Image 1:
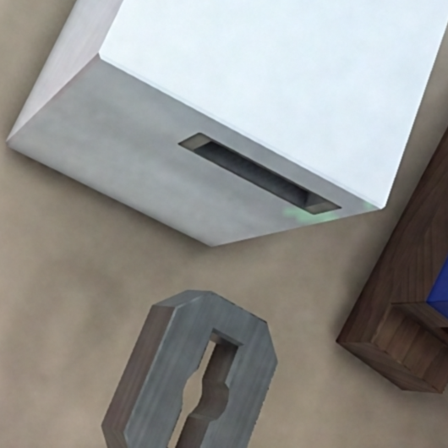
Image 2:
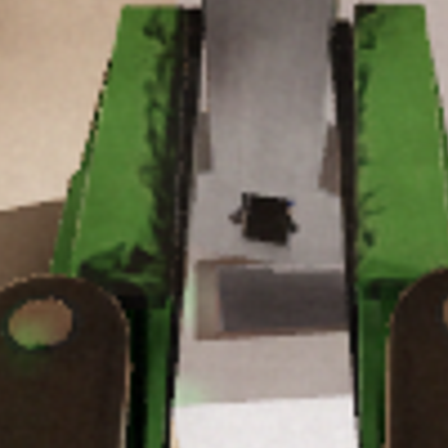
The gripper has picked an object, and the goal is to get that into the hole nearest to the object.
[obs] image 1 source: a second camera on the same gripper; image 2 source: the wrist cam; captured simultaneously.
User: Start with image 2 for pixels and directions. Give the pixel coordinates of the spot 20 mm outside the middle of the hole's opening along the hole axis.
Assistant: x=298, y=247
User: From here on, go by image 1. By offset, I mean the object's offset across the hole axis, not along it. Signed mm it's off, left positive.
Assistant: -2.9 mm
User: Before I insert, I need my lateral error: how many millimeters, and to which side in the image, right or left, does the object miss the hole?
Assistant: 2.9 mm, right
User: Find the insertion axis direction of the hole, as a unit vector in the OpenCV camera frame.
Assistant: [0.35, -0.87, 0.35]
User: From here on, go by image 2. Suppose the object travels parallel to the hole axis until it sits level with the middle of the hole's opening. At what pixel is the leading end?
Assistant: x=270, y=282
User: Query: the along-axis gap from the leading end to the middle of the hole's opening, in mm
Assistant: 22.0 mm
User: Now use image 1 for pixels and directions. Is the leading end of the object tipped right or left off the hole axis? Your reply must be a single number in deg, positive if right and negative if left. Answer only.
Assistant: 0
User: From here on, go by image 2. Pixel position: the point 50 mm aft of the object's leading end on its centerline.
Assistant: x=272, y=76
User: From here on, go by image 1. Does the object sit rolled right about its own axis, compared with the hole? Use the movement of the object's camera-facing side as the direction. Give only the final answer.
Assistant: Yes
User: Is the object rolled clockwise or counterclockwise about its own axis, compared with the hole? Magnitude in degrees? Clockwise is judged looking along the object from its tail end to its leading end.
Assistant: Clockwise, 12 degrees
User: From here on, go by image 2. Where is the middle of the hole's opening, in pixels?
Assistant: x=297, y=294
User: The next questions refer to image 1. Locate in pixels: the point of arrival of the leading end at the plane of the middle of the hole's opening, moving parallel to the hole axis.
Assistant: x=273, y=186
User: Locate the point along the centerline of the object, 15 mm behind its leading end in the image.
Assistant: x=192, y=392
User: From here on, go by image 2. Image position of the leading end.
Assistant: x=269, y=229
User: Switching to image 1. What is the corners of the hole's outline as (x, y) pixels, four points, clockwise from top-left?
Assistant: x=192, y=149, x=211, y=140, x=327, y=201, x=303, y=207
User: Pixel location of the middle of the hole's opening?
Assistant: x=259, y=175
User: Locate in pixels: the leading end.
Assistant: x=227, y=305
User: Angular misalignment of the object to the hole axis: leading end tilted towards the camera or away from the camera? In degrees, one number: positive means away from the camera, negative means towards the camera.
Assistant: 1
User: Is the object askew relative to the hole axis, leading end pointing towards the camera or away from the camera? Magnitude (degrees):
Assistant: Away, 1 degree
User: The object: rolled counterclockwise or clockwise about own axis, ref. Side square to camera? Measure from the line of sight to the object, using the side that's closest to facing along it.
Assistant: Clockwise
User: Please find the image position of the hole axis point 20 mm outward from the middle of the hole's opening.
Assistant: x=216, y=284
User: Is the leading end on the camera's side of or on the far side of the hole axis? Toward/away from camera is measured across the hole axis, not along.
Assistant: Far side
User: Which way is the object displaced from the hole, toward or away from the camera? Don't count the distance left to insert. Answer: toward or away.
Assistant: away
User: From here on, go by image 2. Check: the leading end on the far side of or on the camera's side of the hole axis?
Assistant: Far side
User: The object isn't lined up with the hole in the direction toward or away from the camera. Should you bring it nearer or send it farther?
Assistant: Nearer
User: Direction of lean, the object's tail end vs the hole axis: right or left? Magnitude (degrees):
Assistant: Right, 1 degree
